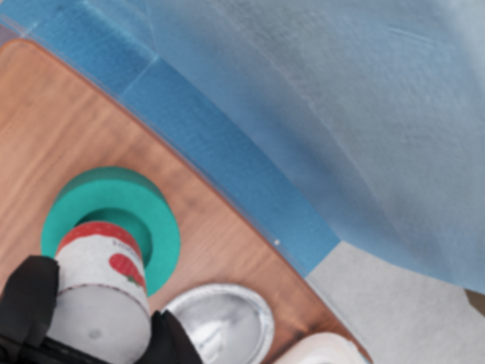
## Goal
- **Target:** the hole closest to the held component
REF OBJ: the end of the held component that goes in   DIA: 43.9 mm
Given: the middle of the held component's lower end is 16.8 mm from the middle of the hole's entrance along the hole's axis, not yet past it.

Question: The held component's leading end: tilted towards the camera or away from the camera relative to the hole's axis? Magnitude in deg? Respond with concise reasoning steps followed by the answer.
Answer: If it were straight, the held component would be seen about 25° from end-on
It's seen about 29° from end-on
Its back end leans 29 - 25 = 4° away from the camera, so its leading end points towards the camera
Final answer: Towards, 4°
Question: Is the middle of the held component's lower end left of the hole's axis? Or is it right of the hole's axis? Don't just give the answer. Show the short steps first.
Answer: Leading end at (98, 259), hole at (110, 248)
Gap along the axis ≈ 16.8 mm
Pushed straight in, it lands at (99, 246)
Its miss has a component of 11.3 px left
Scale that way ≈ 1.83 px/mm
Offset = 11.3 / 1.83 = 6.2 mm
Final answer: Left
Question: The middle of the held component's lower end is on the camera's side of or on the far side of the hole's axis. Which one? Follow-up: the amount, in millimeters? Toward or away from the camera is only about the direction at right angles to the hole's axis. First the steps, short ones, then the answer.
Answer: Leading end at (98, 259), hole at (110, 248)
Gap along the axis ≈ 16.8 mm
Pushed straight in, it lands at (99, 246)
Its miss has a component of 1.0 px towards the camera
Scale that way ≈ 1.68 px/mm
Offset = 1.0 / 1.68 = 0.6 mm
Final answer: Camera's side, 0.6 mm
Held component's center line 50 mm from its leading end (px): (94, 319)
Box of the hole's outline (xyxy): [68, 207, 152, 285]
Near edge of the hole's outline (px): (111, 207)
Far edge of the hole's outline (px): (110, 285)
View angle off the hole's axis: 23°
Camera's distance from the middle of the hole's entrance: 21.9 cm
